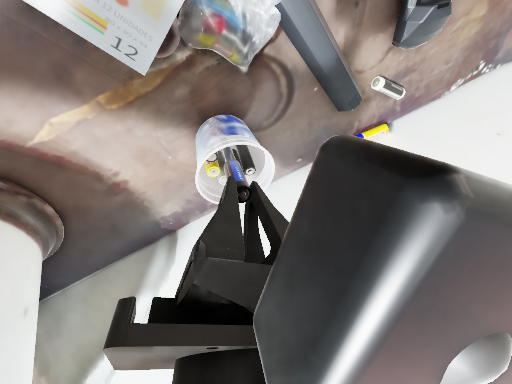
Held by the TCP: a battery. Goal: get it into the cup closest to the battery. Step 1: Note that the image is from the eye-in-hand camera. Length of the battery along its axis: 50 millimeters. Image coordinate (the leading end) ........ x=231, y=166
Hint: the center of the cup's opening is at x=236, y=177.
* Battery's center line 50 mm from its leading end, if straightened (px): x=246, y=209

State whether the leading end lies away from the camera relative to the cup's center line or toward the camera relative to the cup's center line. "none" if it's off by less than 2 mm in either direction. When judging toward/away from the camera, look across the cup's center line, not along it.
Toward

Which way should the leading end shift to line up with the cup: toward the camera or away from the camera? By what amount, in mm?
Away, 32.4 mm

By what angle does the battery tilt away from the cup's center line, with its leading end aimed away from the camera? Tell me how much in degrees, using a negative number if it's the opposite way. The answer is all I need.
+16

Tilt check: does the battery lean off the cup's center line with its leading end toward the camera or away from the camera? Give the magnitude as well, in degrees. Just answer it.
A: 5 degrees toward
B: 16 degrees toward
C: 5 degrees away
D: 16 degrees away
D
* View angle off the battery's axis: 24 degrees
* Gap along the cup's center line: 20.7 mm

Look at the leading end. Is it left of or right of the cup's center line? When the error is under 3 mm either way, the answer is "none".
none

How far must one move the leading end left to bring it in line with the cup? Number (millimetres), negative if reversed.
-1.0
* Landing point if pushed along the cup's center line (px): x=227, y=152
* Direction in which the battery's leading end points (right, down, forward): [-0.22, -0.48, 0.85]
